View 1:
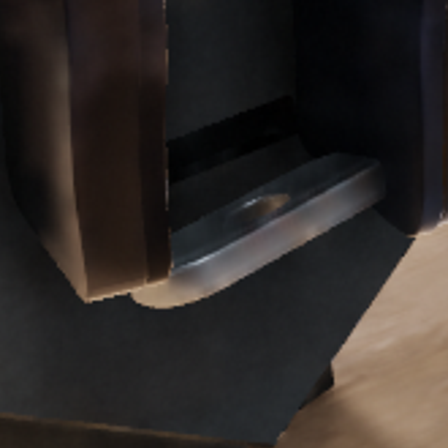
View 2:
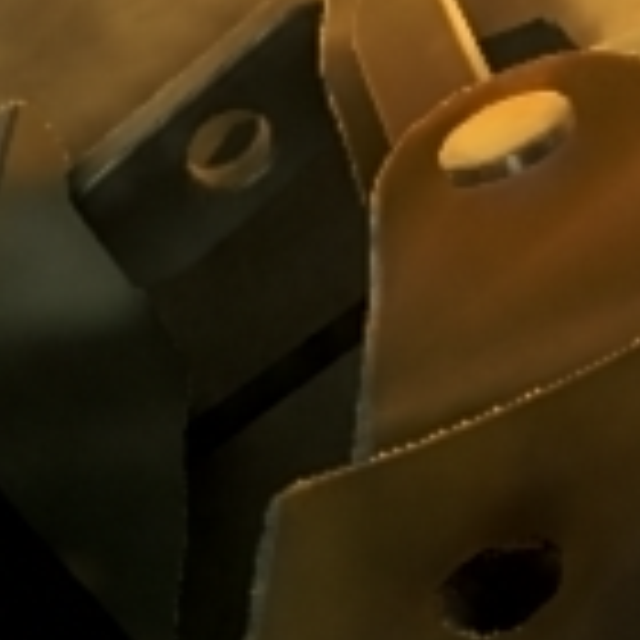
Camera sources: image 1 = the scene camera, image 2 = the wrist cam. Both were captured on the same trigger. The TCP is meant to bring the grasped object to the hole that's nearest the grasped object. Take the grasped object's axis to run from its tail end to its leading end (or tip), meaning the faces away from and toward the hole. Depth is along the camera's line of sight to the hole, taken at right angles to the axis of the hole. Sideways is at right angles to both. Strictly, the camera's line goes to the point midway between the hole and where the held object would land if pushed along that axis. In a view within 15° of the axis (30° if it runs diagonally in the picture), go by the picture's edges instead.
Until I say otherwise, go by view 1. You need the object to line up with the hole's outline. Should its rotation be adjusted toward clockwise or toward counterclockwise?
It should be adjusted toward clockwise.
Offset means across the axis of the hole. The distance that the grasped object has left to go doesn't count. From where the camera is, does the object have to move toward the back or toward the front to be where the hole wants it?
back
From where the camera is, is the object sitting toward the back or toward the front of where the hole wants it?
front
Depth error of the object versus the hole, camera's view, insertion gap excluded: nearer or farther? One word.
nearer
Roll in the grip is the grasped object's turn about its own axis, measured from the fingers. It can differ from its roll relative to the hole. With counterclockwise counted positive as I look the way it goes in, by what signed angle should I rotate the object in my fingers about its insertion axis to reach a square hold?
-13°
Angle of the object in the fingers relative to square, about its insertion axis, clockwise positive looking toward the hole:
-13°
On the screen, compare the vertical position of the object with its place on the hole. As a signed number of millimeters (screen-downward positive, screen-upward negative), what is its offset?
+5.3 mm
